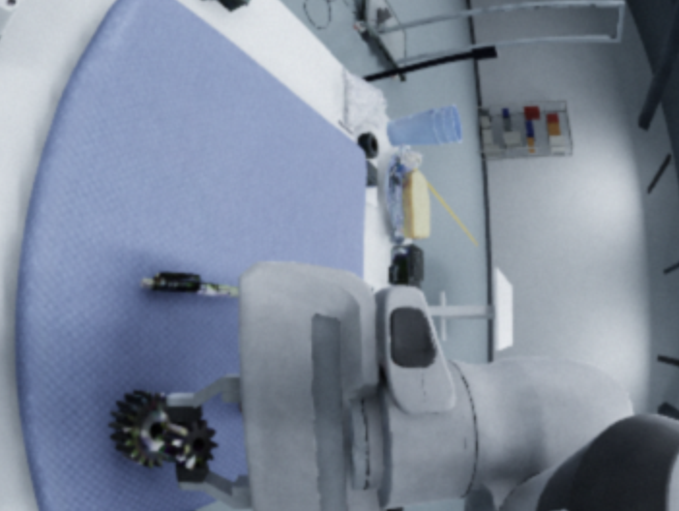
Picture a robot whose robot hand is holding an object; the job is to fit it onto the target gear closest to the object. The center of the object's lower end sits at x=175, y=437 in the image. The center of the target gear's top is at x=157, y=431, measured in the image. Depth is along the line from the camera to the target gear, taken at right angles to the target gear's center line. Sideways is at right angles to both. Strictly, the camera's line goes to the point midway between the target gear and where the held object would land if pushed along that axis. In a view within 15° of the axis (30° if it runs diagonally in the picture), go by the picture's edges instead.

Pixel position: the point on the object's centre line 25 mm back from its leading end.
x=198, y=444

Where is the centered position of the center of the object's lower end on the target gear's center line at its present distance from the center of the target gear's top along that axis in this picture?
x=178, y=436

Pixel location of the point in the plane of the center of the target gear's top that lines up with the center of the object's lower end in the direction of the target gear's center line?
x=155, y=432
